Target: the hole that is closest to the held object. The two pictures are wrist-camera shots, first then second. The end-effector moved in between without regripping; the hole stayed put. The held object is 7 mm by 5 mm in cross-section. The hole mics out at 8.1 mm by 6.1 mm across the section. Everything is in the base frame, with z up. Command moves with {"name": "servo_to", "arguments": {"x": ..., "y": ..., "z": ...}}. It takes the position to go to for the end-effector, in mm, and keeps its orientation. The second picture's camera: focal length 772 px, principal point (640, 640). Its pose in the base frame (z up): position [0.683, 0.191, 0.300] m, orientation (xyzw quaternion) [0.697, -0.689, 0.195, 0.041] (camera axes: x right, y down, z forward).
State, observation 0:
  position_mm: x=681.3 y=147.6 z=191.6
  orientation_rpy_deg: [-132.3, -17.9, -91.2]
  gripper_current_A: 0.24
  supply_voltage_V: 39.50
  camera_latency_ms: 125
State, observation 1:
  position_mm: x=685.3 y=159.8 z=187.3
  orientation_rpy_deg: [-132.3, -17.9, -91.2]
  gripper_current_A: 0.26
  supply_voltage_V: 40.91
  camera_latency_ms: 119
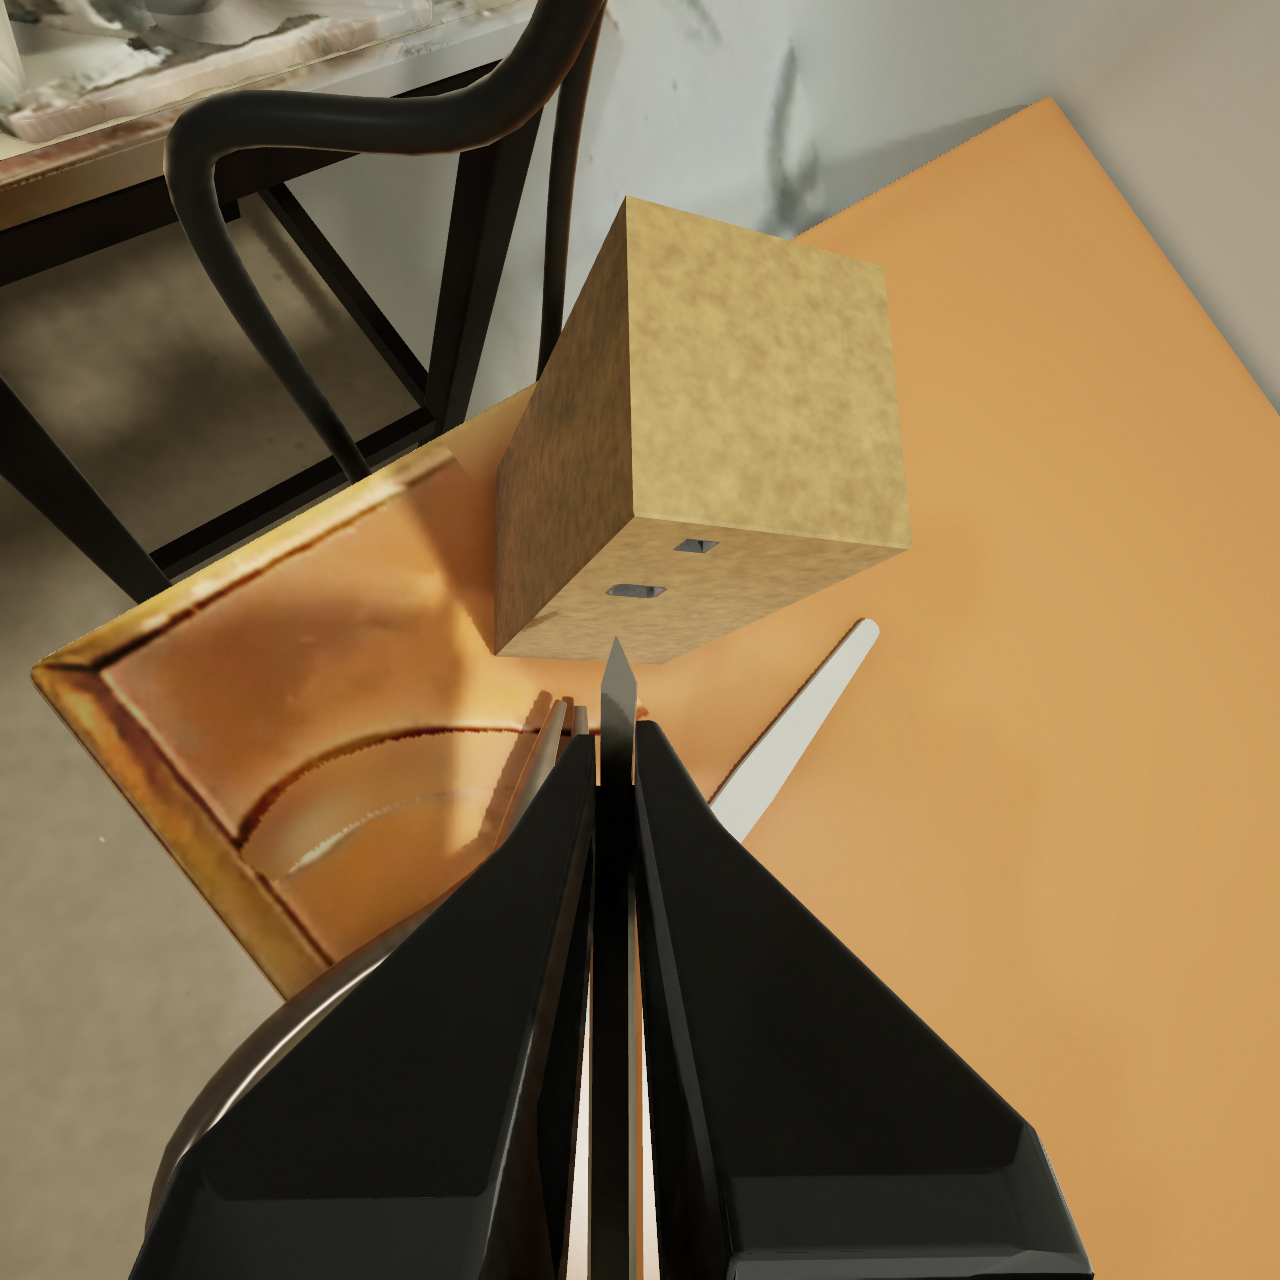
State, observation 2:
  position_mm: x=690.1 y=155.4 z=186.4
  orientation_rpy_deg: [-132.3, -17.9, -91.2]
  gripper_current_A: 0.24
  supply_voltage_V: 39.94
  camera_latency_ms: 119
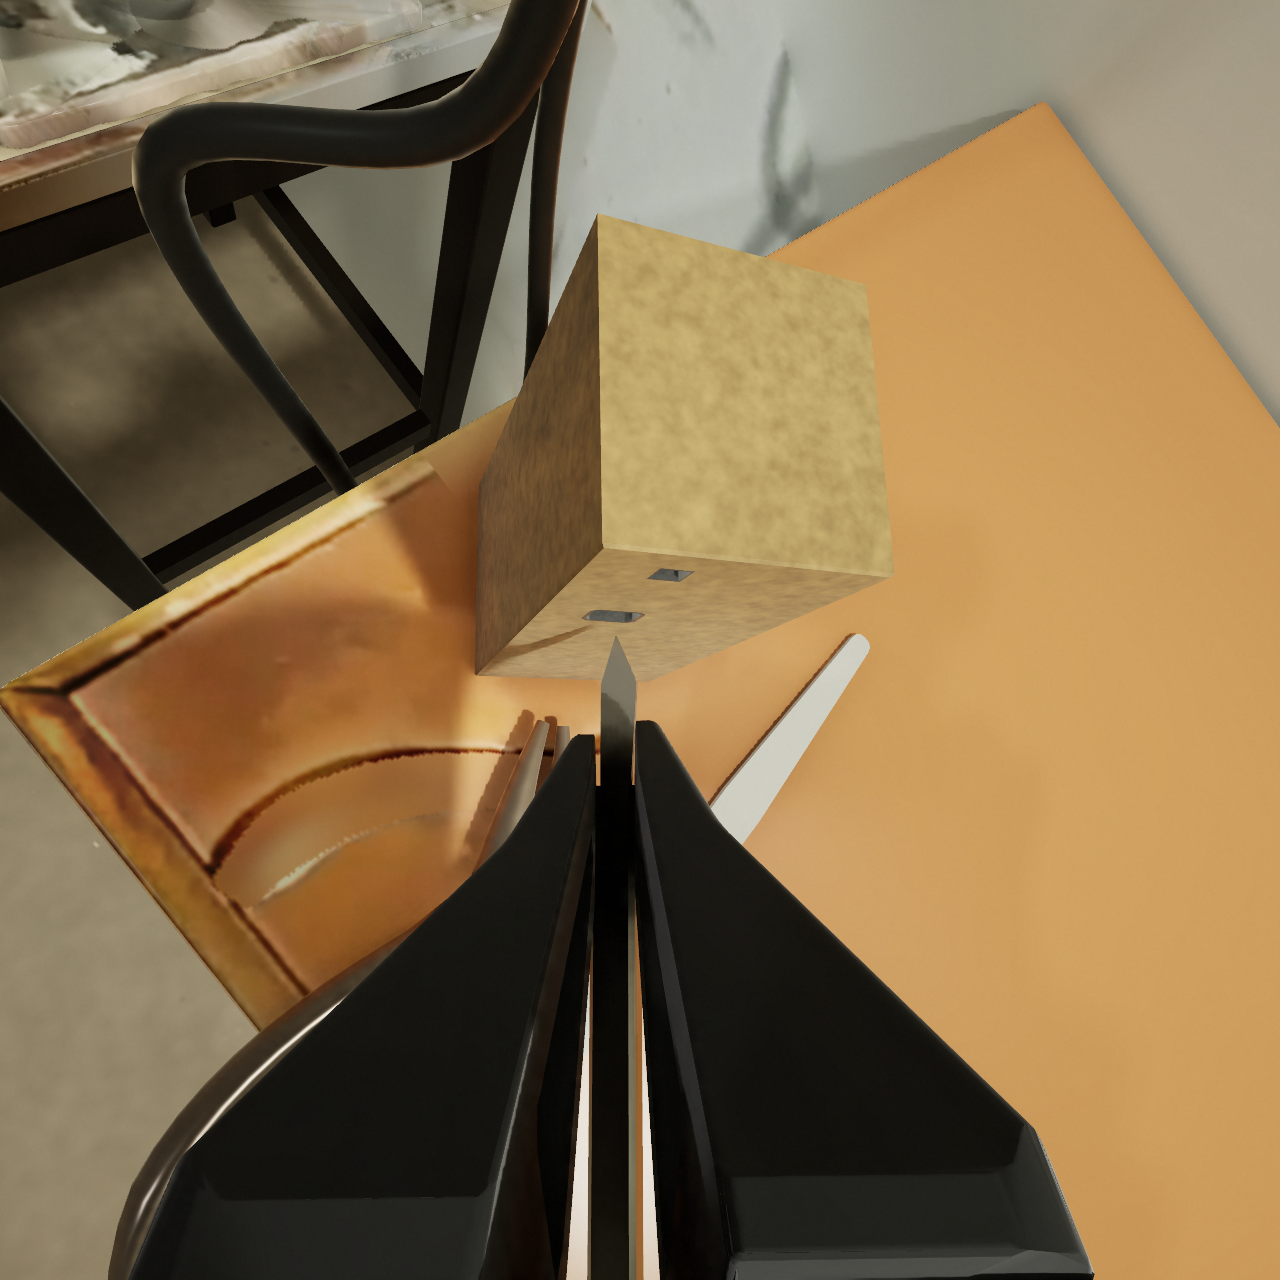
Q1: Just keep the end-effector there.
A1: {"name": "servo_to", "arguments": {"x": 690.1, "y": 155.4, "z": 186.4}}

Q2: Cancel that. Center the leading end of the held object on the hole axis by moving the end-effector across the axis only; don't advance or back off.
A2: {"name": "servo_to", "arguments": {"x": 690.1, "y": 155.9, "z": 186.3}}

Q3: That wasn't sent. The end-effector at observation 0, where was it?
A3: x=681.3 y=147.6 z=191.6

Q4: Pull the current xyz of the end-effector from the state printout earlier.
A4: x=690.1 y=155.4 z=186.4
